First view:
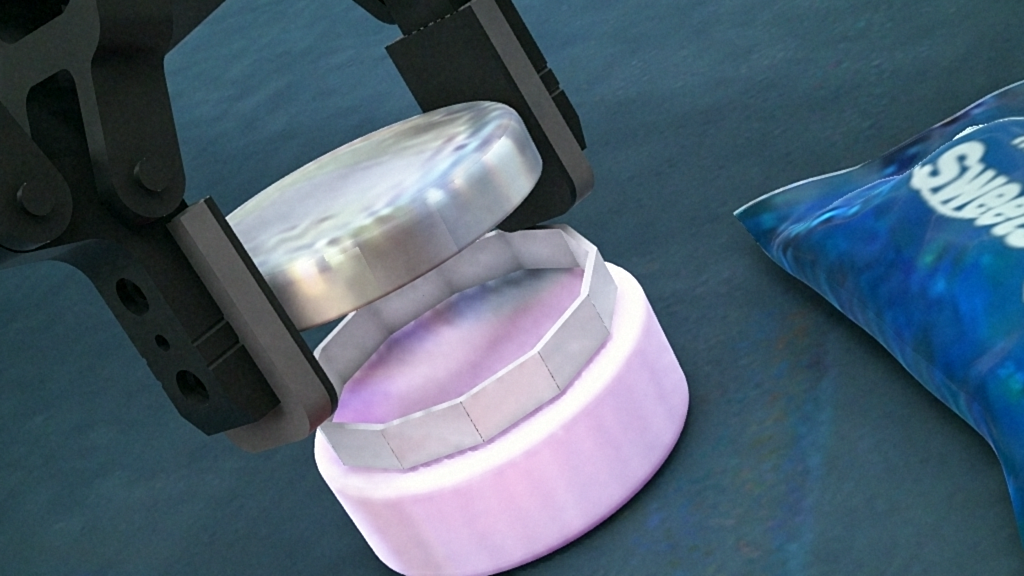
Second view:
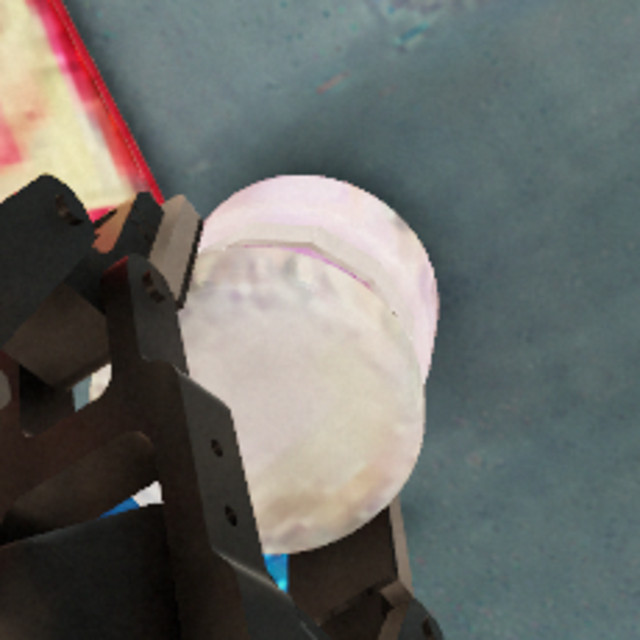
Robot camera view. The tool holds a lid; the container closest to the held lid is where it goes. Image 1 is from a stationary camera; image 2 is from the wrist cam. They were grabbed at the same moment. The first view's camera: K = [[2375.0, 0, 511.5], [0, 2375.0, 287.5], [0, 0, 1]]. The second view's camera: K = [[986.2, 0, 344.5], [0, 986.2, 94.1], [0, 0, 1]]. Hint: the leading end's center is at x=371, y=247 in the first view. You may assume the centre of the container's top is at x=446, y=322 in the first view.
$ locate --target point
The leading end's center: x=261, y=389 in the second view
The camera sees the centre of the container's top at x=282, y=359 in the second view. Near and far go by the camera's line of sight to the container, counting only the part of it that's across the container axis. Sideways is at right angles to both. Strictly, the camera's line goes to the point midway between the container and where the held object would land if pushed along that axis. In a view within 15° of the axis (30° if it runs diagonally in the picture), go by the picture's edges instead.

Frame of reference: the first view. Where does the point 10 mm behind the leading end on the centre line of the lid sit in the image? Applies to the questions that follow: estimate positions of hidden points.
x=342, y=192
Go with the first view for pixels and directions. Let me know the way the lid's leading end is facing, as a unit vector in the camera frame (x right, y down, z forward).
[0.44, 0.85, 0.29]
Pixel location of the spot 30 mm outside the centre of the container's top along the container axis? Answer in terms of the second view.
x=238, y=448
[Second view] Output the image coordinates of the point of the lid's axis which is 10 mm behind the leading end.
x=253, y=424
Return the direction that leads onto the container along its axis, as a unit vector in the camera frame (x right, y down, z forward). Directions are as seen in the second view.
[0.20, -0.27, 0.94]
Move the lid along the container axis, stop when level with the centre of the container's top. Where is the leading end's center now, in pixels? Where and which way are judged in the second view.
x=285, y=341
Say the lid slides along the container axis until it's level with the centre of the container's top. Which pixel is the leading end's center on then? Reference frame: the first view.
x=423, y=335
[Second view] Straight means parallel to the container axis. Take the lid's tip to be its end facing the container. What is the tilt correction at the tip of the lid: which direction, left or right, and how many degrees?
Right, 9°
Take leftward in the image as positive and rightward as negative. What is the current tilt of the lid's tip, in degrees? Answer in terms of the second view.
9°
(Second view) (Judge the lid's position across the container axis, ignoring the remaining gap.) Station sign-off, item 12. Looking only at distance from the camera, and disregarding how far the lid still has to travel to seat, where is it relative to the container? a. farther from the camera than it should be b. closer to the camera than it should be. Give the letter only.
b
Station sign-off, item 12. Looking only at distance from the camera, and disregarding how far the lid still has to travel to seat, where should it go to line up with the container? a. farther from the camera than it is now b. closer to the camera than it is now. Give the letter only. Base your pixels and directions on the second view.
a
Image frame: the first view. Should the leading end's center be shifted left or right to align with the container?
Right
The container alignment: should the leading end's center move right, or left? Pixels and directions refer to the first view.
Right
